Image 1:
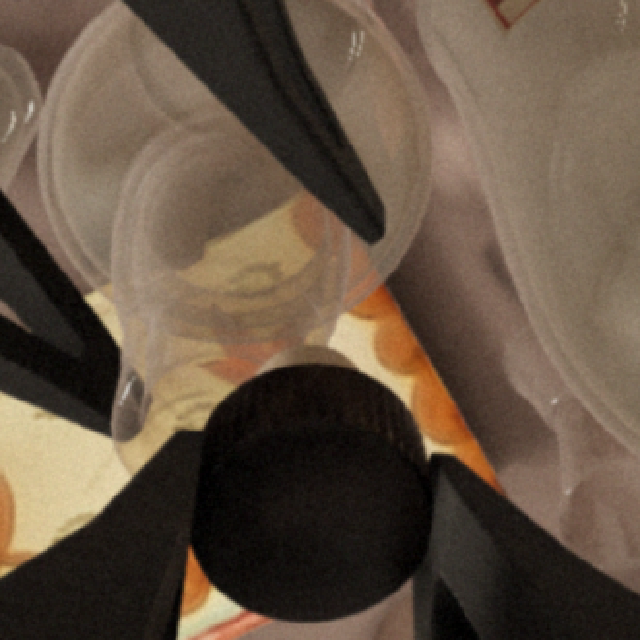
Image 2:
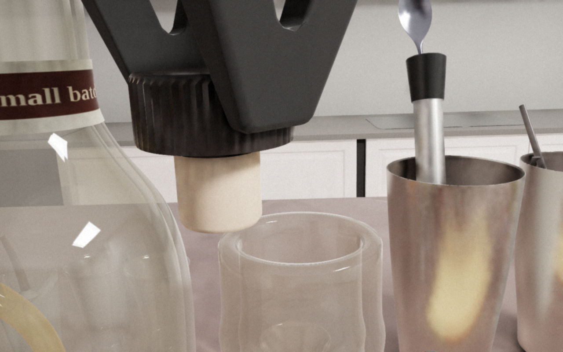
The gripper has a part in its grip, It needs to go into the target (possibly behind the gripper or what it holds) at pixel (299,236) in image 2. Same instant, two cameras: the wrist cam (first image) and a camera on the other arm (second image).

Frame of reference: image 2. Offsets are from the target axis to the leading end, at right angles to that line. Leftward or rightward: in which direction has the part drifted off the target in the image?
Leftward
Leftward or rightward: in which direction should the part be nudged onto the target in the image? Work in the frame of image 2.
Rightward
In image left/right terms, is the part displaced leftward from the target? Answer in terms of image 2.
Yes
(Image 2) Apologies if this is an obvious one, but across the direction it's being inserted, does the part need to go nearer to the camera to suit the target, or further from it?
nearer
